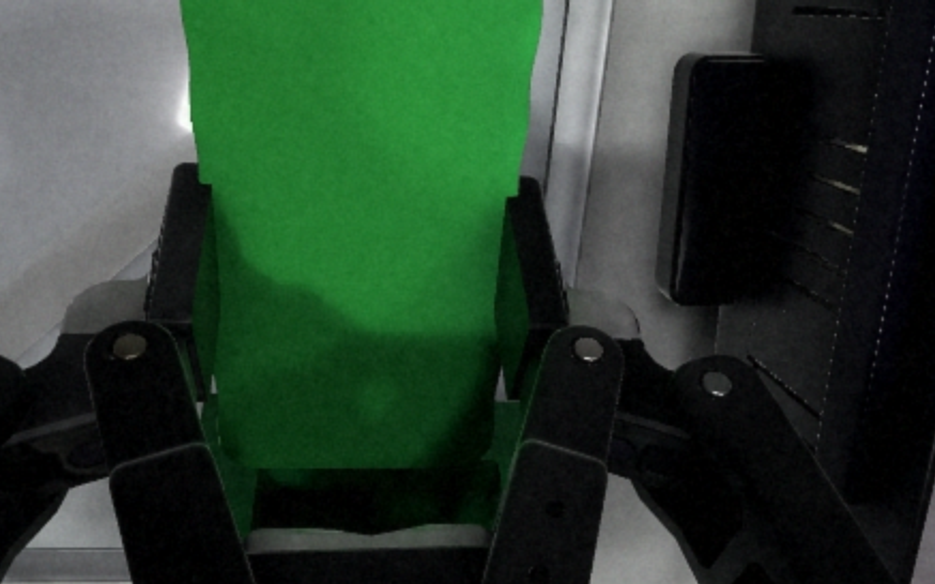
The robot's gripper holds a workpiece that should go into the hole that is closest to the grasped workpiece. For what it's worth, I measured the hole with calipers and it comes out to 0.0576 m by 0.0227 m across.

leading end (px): (358, 439)
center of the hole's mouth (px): (380, 501)
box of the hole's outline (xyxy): [248, 455, 506, 547]
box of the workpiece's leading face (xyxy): [236, 410, 476, 472]
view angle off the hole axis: 26°
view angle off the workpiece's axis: 52°
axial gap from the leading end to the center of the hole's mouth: 0.017 m
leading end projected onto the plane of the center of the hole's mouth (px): (356, 476)
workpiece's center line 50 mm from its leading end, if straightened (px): (367, 293)

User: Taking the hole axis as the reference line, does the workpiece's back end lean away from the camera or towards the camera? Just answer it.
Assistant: away

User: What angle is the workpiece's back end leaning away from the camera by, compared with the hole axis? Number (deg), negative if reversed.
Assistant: 22

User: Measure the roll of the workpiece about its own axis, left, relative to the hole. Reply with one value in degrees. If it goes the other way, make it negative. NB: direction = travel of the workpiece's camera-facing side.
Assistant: -1

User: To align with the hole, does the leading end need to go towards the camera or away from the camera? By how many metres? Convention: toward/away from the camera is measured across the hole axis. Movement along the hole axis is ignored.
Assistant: towards, 0.006 m

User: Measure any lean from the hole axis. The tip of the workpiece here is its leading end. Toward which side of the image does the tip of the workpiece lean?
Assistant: Right

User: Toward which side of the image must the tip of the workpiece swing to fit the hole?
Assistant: Left
